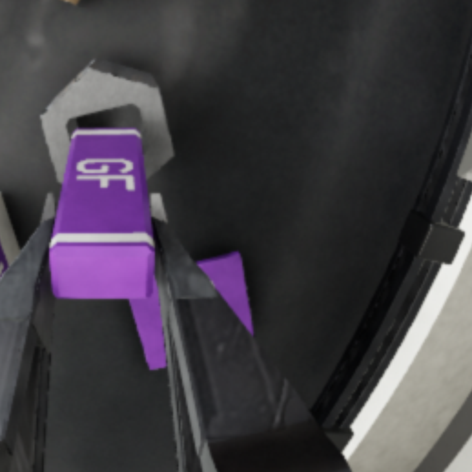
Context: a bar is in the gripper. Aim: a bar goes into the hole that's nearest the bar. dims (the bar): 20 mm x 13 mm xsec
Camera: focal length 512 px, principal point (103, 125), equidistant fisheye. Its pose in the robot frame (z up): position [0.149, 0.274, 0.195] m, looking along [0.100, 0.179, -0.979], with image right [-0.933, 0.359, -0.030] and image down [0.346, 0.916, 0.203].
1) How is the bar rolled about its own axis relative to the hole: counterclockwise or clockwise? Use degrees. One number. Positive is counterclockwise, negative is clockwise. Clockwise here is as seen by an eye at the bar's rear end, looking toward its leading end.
-13
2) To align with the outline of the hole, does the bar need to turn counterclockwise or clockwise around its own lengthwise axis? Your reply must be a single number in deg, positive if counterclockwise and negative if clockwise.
13
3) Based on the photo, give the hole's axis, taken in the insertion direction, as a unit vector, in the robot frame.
[0.00, 0.00, -1.00]
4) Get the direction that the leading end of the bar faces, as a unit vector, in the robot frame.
[-0.05, -0.15, -0.99]
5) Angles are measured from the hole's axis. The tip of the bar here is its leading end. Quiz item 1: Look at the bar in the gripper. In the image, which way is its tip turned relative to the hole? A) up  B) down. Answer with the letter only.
A
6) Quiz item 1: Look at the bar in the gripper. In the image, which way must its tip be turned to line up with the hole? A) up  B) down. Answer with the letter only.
B
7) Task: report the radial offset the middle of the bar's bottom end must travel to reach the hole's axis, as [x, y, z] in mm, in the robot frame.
[0.0, -0.3, 0.0]
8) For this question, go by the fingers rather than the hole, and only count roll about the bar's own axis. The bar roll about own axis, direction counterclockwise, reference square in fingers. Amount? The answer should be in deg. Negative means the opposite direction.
-1
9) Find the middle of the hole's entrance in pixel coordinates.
(107, 136)
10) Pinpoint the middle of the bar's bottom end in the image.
(106, 146)
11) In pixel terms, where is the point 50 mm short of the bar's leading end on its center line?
(103, 238)
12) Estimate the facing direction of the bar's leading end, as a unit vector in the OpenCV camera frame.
[0.02, -0.36, 0.93]
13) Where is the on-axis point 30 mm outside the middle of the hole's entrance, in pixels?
(104, 161)
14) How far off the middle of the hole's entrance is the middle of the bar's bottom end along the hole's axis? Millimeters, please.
Hard to tell from nearly end-on: probably 10 to 27 mm. A side view would help.
